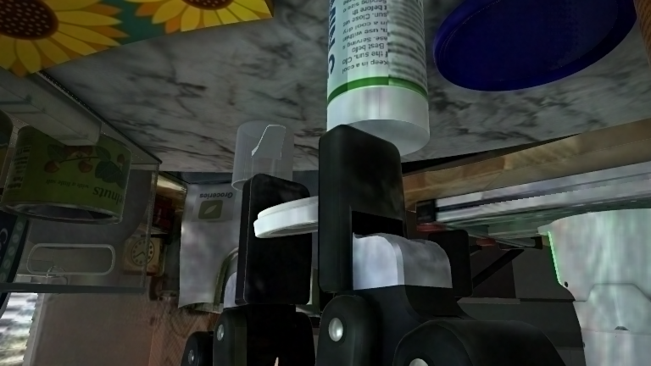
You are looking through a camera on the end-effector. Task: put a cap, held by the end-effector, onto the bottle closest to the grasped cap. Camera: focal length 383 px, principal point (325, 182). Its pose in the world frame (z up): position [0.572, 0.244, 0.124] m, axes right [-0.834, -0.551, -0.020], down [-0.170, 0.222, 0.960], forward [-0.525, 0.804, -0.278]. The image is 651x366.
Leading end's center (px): (315, 205)
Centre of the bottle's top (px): (377, 141)
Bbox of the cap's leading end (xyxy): [257, 191, 372, 217]
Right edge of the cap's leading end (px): (372, 194)
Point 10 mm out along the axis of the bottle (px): (378, 175)
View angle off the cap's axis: 81.9°
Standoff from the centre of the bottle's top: 1.90 cm
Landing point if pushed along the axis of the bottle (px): (317, 140)
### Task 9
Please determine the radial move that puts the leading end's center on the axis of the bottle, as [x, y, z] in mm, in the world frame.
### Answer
[-14.4, -9.4, 0.0]
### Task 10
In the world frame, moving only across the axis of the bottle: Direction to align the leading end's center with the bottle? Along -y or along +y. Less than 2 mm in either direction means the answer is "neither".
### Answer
-y
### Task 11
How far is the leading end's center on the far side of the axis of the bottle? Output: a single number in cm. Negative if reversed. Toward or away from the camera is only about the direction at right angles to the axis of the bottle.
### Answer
-0.10
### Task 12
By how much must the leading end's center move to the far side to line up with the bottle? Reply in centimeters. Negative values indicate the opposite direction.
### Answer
0.10
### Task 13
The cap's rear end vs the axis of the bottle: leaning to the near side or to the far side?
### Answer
Far side
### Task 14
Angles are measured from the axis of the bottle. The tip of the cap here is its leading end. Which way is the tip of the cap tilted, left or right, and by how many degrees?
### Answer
Left, 11.2 degrees
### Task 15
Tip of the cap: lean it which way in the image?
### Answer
Right
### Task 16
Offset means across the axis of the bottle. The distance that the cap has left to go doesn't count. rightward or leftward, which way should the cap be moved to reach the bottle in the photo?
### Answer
rightward
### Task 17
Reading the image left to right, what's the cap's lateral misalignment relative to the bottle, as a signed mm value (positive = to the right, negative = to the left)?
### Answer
-17.2 mm
